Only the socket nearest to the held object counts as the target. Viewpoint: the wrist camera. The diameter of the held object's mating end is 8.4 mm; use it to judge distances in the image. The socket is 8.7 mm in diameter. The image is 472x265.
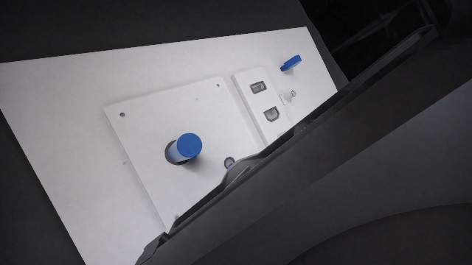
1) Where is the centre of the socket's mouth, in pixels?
(229, 163)
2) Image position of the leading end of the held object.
(232, 167)
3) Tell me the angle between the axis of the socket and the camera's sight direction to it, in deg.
26°
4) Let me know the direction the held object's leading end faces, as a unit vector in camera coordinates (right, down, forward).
[-0.32, 0.03, 0.95]
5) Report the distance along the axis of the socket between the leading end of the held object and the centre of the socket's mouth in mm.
5.1 mm
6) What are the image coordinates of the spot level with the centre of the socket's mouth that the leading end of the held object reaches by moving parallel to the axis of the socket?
(229, 167)
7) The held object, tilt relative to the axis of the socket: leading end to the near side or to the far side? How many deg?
Hard to tell from this view: probably between 34° to the near side and 26° to the far side. I'd look again from closer, or from another side.
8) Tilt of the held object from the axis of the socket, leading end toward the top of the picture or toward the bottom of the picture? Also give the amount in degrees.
Hard to tell from this view: probably between 26° up and 34° down. A closer look or another angle would help.
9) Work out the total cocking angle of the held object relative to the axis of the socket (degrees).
15°
